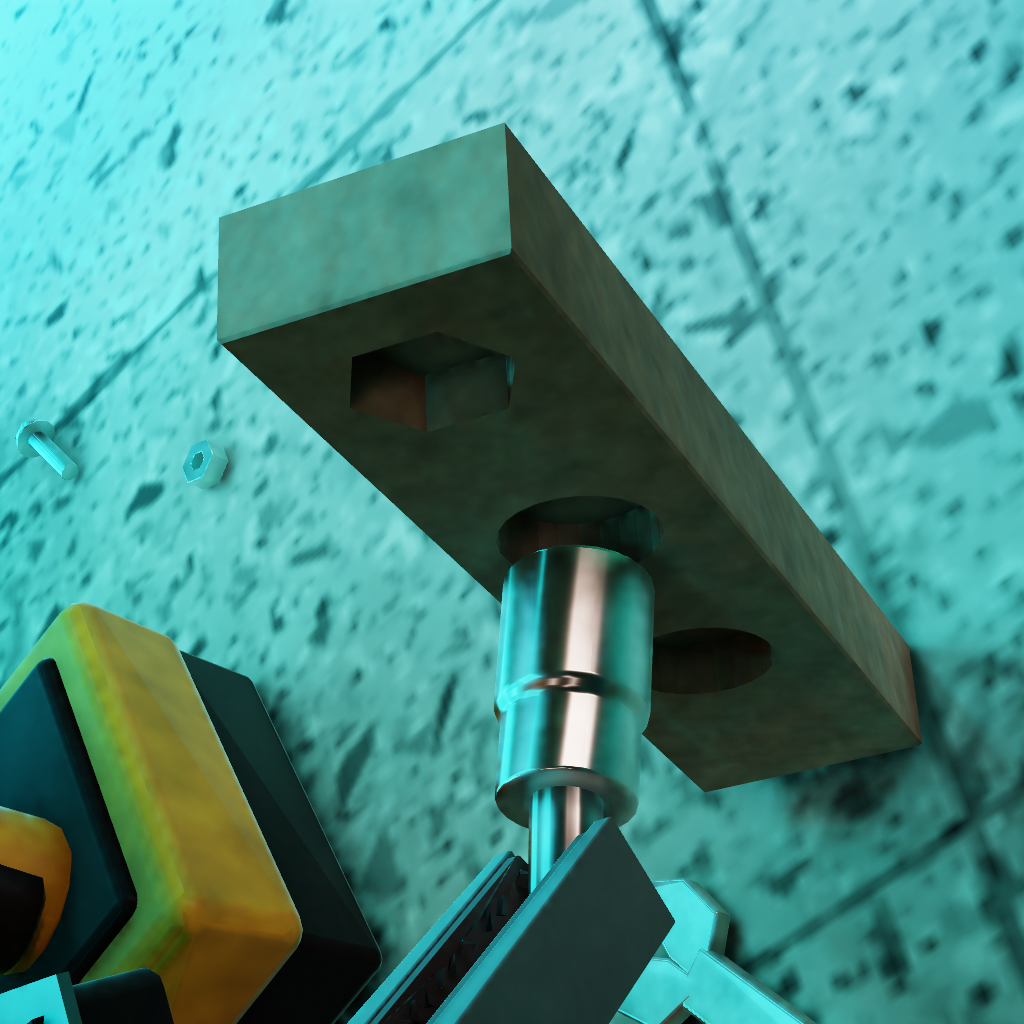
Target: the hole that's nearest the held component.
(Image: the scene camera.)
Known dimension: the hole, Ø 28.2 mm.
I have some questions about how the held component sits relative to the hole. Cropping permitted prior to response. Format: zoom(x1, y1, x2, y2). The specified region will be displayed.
zoom(310, 390, 860, 940)
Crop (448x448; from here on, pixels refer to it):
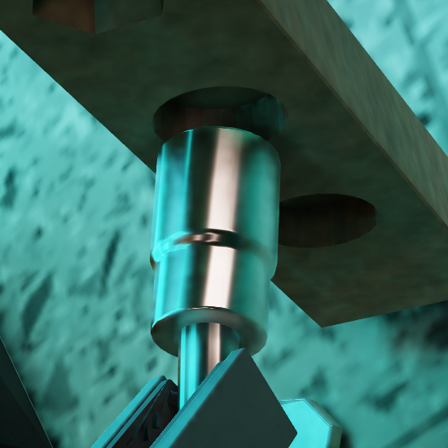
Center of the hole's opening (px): (219,120)
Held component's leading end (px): (219,159)
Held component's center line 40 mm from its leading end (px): (209,327)
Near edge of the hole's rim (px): (217,86)
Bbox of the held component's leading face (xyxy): [157, 124, 280, 191]
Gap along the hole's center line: 4.3 mm
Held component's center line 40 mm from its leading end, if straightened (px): (230,335)
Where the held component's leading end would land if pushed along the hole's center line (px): (217,141)

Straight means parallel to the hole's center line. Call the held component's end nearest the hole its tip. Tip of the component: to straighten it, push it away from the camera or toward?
Toward

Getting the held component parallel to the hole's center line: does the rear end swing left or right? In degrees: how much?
Right, 5.8 deg

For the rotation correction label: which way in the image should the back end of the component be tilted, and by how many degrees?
Right, 5.8°

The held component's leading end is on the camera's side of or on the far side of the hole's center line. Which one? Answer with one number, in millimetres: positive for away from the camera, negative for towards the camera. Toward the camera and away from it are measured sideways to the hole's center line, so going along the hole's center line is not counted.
9.2

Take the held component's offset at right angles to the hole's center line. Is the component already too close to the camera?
No
